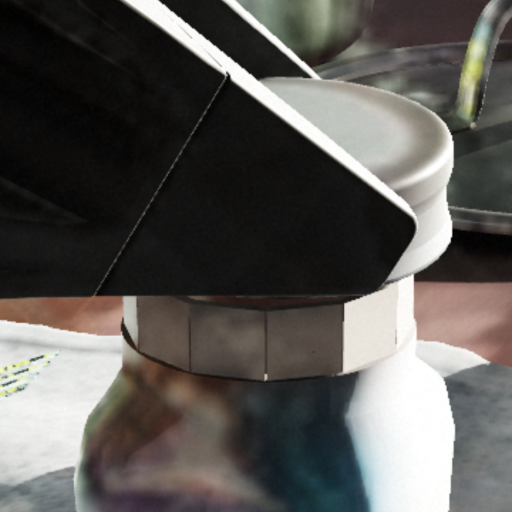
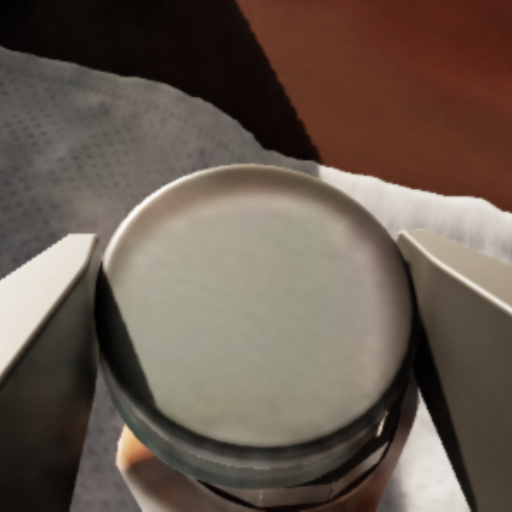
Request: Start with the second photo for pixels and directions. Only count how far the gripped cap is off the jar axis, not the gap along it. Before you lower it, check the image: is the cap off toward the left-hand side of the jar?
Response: Yes

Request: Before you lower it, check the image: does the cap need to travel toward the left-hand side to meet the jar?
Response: No

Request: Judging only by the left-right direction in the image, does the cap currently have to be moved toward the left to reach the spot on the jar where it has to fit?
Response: No

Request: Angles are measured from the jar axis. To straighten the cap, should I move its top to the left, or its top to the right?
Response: Top to the left

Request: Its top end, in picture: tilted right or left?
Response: right

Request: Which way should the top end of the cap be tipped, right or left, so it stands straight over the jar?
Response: It should be tipped left.

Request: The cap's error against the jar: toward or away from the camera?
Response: Away
